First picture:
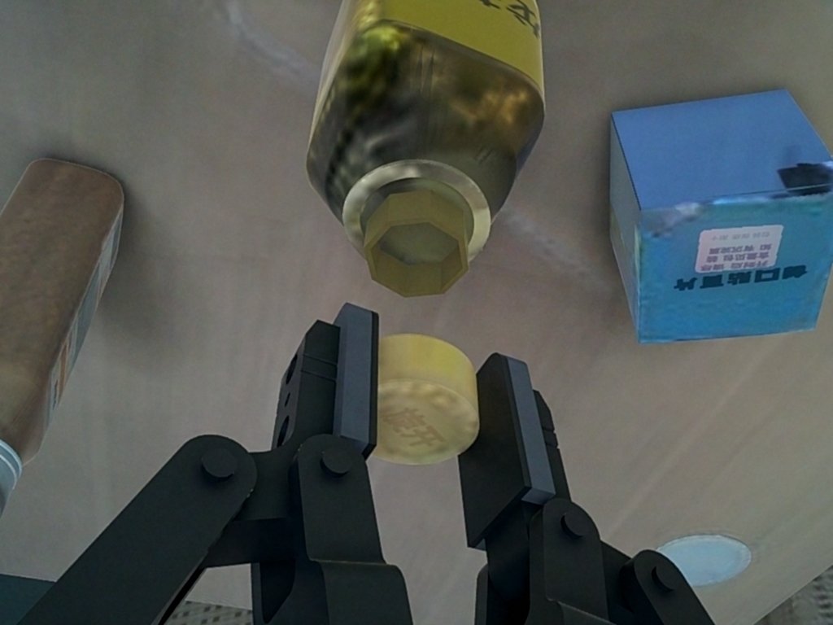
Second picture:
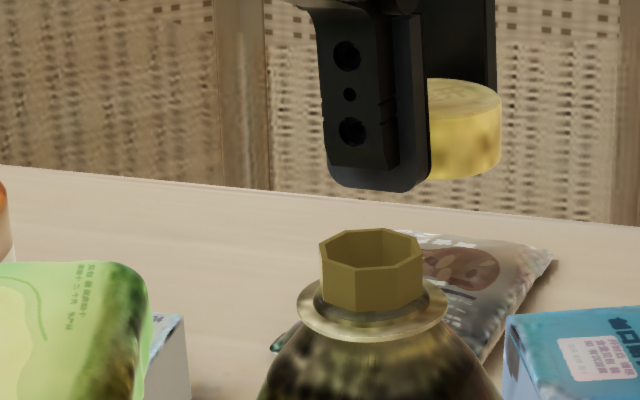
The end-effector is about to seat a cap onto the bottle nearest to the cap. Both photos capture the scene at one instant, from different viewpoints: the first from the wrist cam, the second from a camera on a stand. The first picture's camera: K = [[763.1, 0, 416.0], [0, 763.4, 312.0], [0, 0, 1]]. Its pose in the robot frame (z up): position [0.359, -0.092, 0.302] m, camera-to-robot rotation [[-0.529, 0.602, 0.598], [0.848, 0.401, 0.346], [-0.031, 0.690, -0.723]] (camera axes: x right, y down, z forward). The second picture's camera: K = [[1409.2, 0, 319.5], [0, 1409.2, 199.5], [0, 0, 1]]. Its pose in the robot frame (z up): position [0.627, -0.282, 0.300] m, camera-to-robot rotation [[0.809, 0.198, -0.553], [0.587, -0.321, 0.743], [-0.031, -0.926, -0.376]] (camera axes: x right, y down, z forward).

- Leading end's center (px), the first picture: [409, 375]
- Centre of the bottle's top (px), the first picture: [416, 259]
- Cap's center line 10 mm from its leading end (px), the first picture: [407, 411]
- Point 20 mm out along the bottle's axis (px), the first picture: [413, 319]
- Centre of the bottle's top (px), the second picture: [369, 248]
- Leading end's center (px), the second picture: [434, 157]
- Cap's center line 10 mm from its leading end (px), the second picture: [435, 115]
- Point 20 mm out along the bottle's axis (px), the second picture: [368, 168]
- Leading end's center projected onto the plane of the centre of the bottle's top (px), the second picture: [434, 250]
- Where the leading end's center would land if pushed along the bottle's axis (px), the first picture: [412, 305]

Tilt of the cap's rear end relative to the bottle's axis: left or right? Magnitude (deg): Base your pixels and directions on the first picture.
0°

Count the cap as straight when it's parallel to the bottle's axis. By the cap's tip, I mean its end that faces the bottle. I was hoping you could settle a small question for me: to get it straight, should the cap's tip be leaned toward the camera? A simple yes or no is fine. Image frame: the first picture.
No

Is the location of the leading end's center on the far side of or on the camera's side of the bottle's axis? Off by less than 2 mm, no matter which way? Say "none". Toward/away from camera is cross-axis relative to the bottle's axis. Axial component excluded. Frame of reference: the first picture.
Far side

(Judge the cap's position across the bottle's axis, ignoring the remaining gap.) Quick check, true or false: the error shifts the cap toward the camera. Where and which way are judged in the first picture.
False

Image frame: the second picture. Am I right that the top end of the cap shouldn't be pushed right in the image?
Yes

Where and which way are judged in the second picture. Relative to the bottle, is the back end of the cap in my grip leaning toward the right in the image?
Yes

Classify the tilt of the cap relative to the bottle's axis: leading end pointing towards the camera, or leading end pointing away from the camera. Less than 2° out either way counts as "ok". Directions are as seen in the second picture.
ok

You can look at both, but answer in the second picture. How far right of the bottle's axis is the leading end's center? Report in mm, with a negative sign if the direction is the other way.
14.8

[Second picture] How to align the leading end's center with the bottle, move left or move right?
Left
